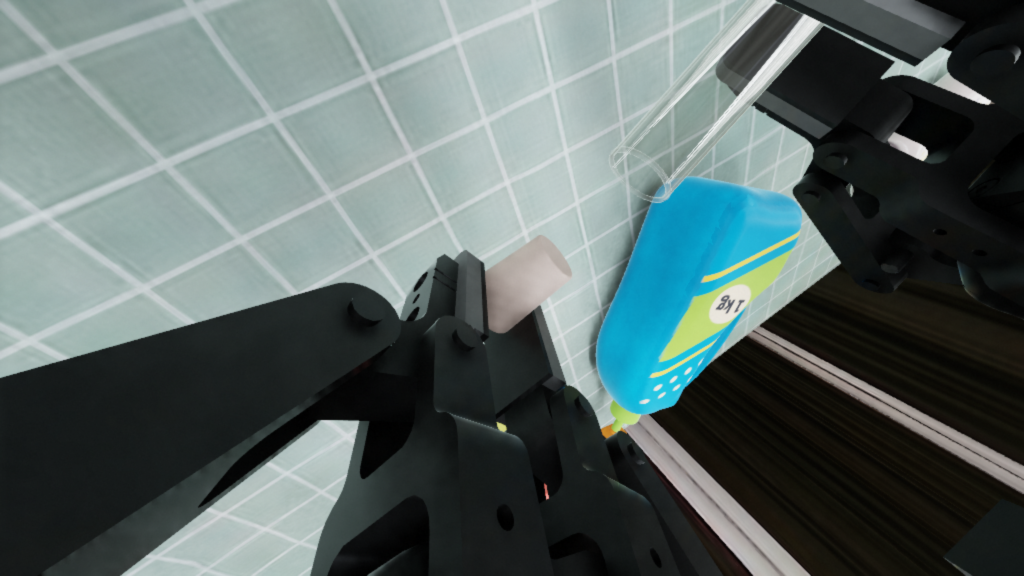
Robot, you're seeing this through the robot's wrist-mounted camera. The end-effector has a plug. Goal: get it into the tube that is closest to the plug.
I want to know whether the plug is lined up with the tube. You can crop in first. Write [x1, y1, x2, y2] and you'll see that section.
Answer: [470, 80, 770, 380]
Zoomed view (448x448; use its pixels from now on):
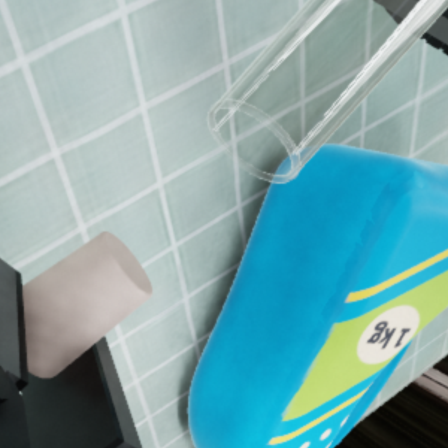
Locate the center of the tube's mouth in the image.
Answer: (249, 145)
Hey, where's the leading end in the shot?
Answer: (129, 262)
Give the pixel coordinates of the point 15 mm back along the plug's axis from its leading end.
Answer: (70, 306)
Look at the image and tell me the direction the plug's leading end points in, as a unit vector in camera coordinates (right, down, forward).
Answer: [0.74, -0.55, -0.39]
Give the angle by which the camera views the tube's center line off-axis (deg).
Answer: 65.3
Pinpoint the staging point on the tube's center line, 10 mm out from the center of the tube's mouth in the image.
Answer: (211, 188)
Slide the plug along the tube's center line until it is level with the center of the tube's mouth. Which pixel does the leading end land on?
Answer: (234, 145)
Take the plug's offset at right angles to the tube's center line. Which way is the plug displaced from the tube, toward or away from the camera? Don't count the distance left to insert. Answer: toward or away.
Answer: away
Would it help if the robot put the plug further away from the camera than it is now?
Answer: No
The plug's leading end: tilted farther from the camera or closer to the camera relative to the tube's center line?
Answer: closer
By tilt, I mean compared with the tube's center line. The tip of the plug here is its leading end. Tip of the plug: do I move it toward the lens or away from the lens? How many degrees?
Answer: Away from the lens, 20.2°
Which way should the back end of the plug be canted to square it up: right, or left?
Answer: It should be canted right.
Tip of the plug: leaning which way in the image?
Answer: Right
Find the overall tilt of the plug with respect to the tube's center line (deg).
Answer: 23.1
